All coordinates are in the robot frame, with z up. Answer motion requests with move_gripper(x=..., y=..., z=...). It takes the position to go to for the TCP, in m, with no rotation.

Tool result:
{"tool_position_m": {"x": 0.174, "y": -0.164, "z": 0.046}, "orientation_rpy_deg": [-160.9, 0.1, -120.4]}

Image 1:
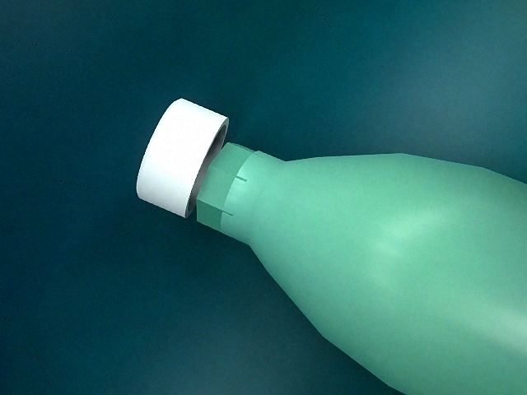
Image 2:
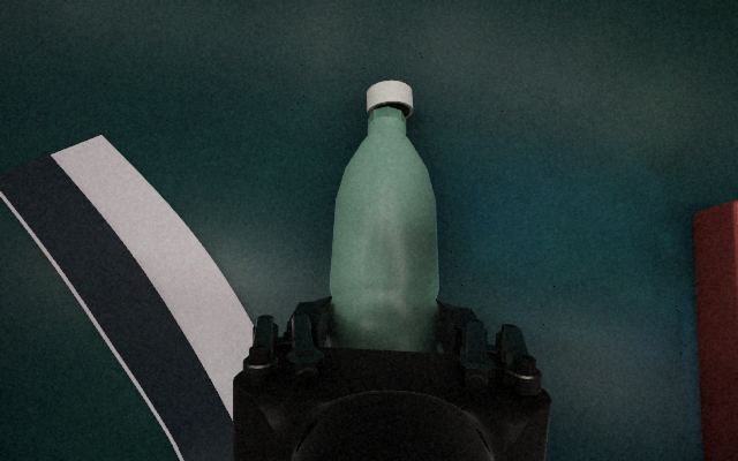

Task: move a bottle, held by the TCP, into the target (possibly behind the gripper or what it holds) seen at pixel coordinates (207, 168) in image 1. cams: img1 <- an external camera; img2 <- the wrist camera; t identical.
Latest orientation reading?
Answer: [-160.9, 0.1, -120.4]
